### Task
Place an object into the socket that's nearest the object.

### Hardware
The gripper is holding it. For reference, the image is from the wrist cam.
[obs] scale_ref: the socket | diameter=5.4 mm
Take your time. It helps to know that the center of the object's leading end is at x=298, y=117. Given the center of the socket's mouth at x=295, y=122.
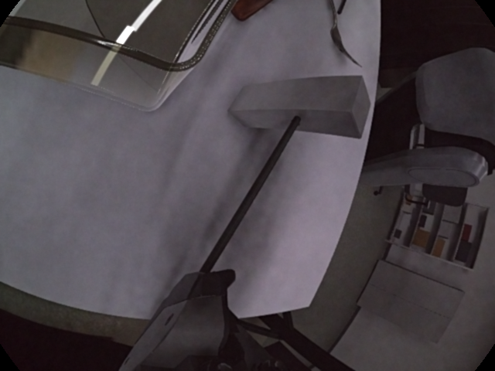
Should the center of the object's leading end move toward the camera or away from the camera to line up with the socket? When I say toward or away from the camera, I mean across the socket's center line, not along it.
Away
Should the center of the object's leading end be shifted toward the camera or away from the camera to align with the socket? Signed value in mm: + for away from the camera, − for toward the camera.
7.7
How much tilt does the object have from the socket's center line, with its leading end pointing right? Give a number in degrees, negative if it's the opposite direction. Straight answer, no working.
4
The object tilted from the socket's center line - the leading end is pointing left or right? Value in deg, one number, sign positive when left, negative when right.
-4
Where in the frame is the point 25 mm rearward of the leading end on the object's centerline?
x=275, y=155
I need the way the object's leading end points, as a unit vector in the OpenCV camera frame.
[0.52, -0.85, 0.11]
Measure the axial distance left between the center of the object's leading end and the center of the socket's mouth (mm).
0.3
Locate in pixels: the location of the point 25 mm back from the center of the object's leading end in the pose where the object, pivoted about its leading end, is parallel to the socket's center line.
x=278, y=157
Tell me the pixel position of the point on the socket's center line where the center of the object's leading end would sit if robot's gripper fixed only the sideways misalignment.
x=295, y=123
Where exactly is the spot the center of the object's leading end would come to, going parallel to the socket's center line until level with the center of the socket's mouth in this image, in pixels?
x=298, y=116
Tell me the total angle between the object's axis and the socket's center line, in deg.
4
